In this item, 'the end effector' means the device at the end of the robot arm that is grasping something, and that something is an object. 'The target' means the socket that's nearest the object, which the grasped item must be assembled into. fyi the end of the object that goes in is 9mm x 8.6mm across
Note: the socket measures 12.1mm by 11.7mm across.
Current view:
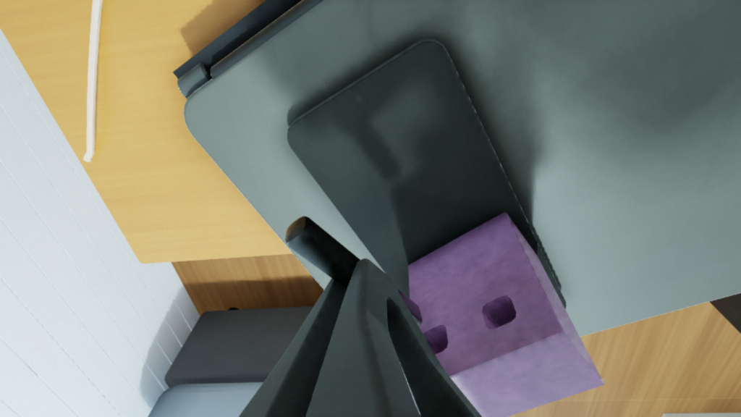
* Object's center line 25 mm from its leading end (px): (371, 287)
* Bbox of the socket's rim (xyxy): [421, 325, 447, 357]
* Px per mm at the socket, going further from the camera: 1.9

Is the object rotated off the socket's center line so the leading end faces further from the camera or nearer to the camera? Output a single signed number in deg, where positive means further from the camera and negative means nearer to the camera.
10

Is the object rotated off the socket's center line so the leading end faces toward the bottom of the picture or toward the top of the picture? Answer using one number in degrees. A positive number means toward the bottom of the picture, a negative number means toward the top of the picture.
-5
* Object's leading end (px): (412, 318)
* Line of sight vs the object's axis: 42°

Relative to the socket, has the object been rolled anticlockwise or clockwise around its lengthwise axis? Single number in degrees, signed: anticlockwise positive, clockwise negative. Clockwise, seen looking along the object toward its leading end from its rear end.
4
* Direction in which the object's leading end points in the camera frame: [0.61, 0.58, 0.53]
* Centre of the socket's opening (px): (434, 340)
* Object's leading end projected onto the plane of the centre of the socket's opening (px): (434, 339)

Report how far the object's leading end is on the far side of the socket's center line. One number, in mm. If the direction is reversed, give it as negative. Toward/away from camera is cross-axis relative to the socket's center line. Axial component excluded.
0
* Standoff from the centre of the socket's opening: 14 mm
